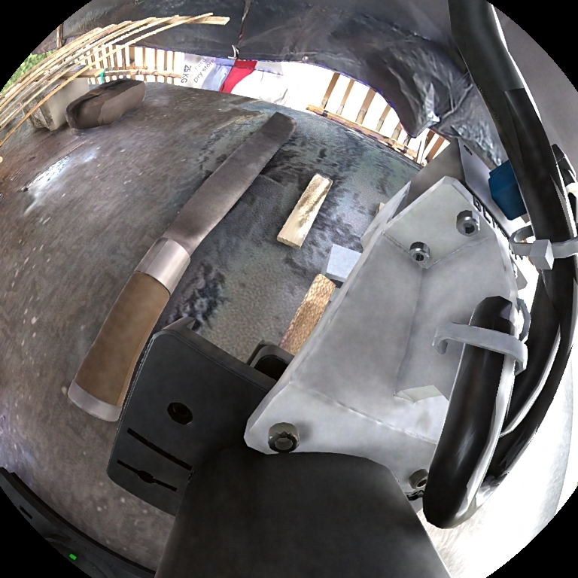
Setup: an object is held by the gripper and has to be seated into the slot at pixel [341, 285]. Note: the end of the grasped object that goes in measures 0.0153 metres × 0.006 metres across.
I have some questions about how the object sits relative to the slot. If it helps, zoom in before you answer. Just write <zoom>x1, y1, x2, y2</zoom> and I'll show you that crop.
<zoom>270, 220, 390, 340</zoom>
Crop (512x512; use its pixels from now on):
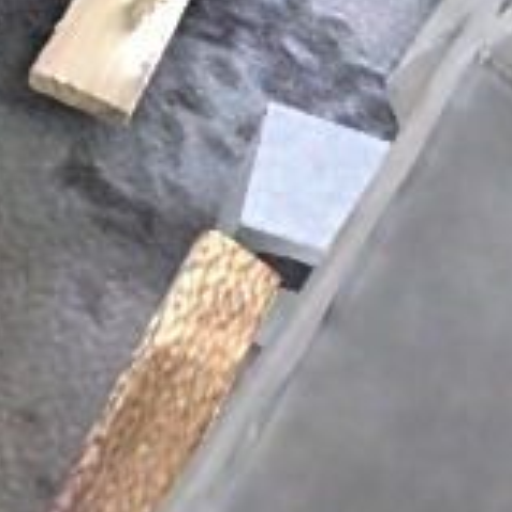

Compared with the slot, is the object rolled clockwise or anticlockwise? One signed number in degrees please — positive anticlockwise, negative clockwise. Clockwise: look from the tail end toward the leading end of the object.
-19

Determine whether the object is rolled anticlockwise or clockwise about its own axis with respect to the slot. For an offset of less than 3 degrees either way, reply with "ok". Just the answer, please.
clockwise

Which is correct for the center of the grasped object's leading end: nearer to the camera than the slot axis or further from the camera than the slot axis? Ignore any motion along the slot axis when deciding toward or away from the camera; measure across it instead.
nearer

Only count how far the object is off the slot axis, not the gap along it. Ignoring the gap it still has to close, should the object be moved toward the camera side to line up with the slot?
No

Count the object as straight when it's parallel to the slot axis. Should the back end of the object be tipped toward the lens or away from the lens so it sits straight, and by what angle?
Toward the lens, 7°

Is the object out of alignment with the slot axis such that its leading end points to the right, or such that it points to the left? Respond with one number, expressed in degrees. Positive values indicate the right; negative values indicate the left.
12

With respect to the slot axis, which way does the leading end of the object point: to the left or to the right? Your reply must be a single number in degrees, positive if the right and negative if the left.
12

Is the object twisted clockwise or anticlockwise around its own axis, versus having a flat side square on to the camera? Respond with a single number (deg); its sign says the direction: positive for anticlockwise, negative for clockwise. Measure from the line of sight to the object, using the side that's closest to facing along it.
-20

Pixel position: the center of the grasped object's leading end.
(241, 256)

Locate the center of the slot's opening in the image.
(306, 279)

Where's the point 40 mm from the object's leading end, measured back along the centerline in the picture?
(129, 470)

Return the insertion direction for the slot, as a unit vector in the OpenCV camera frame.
[0.28, -0.84, 0.47]

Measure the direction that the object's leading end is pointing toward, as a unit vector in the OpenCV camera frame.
[0.47, -0.82, 0.32]

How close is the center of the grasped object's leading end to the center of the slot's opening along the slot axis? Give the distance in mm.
4.6 mm

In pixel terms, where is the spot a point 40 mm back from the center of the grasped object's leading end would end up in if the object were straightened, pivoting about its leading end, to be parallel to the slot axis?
(183, 480)

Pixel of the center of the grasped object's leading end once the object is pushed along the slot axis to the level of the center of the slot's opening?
(246, 233)

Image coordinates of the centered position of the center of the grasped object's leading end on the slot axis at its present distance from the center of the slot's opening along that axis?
(302, 302)
